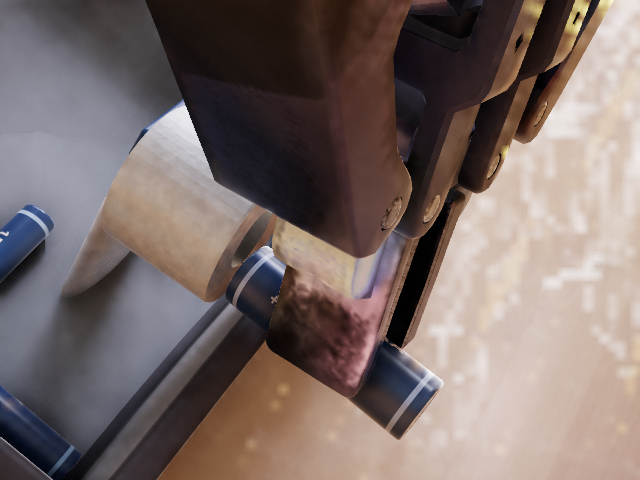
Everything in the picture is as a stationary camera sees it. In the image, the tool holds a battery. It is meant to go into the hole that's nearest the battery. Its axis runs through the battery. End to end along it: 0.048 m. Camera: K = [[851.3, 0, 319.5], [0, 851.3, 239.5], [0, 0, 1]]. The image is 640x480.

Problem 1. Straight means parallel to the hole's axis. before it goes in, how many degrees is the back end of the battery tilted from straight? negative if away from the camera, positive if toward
+8°
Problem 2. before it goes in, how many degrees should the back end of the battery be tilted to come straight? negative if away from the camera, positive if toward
-8°
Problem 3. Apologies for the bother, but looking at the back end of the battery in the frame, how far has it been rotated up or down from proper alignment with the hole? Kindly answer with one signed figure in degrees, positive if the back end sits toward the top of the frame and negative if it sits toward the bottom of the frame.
-4°
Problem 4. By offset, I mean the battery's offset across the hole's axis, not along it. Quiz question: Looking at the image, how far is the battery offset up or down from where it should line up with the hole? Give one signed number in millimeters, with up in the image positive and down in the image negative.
-7 mm
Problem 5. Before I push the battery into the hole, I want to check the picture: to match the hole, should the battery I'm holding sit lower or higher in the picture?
higher
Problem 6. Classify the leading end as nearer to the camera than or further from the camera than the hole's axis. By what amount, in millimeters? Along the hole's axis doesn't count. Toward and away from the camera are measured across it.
5 mm nearer
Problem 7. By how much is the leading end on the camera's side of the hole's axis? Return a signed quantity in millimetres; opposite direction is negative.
5
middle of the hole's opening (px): (251, 239)
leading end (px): (243, 270)
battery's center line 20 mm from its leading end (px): (314, 326)
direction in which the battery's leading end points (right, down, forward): [-0.76, -0.58, 0.29]
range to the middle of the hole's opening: 18.9 cm
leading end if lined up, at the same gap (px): (264, 247)
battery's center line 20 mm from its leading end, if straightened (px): (320, 322)
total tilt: 9°
